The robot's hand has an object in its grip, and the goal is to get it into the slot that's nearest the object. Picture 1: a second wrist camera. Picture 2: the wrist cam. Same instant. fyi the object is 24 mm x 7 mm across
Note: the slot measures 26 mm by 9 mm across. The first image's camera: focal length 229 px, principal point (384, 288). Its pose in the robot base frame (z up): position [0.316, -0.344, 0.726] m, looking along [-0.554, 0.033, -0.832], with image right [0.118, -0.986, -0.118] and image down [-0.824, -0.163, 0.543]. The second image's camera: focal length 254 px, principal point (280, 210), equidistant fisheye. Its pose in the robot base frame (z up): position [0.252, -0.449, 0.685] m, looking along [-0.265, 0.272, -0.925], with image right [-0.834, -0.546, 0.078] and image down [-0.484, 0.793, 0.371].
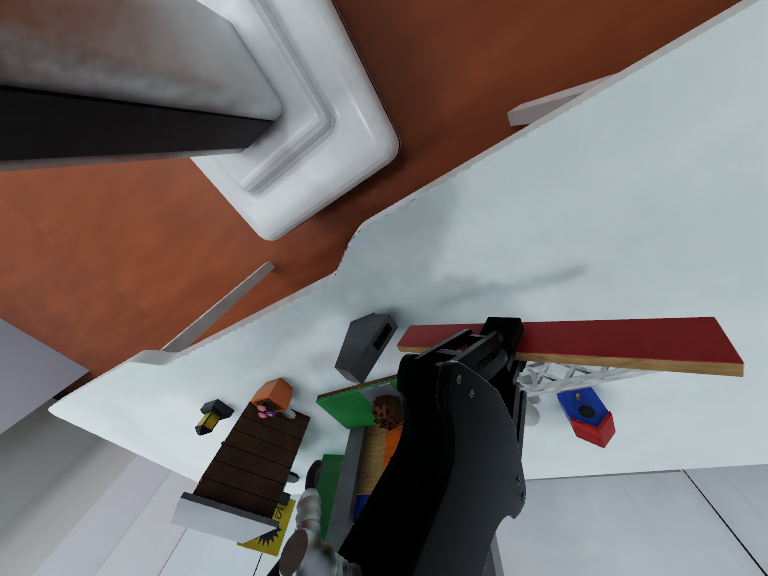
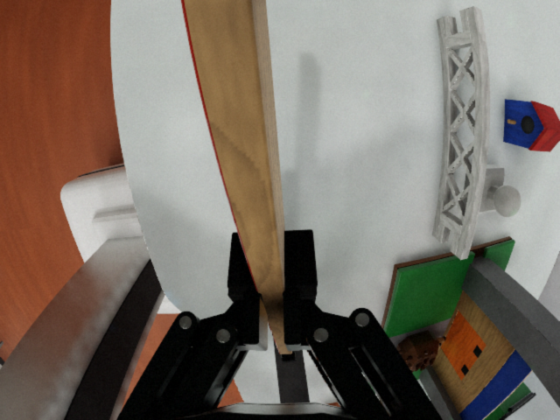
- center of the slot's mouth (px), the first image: (383, 336)
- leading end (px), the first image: (404, 338)
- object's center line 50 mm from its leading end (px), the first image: (463, 339)
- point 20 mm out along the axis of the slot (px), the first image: (399, 337)
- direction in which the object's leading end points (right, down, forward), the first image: [-0.71, 0.14, 0.69]
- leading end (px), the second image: (285, 333)
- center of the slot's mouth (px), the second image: (286, 341)
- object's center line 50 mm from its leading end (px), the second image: (279, 300)
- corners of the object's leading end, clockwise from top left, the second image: (279, 314), (291, 314), (292, 354), (279, 354)
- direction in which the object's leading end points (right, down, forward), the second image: [0.06, 0.68, 0.73]
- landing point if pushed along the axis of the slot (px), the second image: (286, 341)
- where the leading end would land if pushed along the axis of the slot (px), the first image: (383, 336)

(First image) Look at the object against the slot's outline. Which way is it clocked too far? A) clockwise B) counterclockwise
A

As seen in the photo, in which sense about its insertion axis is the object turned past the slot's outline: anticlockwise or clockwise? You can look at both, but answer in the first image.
clockwise

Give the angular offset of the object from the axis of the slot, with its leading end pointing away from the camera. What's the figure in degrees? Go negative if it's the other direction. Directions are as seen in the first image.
-1

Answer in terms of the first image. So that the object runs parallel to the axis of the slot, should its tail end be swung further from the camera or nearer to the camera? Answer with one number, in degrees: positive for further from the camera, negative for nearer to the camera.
-1

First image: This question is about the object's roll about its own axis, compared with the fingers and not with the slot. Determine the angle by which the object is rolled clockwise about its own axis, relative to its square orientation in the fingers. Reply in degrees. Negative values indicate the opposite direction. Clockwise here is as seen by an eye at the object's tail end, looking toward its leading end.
1

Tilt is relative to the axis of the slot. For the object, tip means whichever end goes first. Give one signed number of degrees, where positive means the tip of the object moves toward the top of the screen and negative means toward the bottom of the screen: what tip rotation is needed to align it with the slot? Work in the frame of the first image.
3

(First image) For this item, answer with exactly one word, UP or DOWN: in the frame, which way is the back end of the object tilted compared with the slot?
UP
